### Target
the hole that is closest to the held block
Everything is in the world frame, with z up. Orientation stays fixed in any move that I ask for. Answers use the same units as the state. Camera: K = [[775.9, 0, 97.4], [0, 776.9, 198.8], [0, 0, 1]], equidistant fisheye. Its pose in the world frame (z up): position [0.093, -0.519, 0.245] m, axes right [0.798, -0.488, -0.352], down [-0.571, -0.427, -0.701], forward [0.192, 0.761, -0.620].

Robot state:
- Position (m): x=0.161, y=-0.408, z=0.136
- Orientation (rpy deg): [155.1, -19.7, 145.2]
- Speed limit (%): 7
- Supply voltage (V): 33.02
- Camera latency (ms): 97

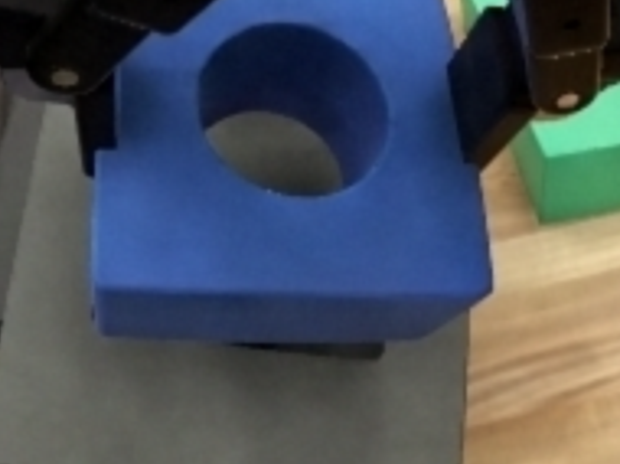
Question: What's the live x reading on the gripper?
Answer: 0.161

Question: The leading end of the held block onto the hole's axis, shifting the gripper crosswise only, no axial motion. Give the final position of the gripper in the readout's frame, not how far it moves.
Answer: x=0.165, y=-0.406, z=0.137
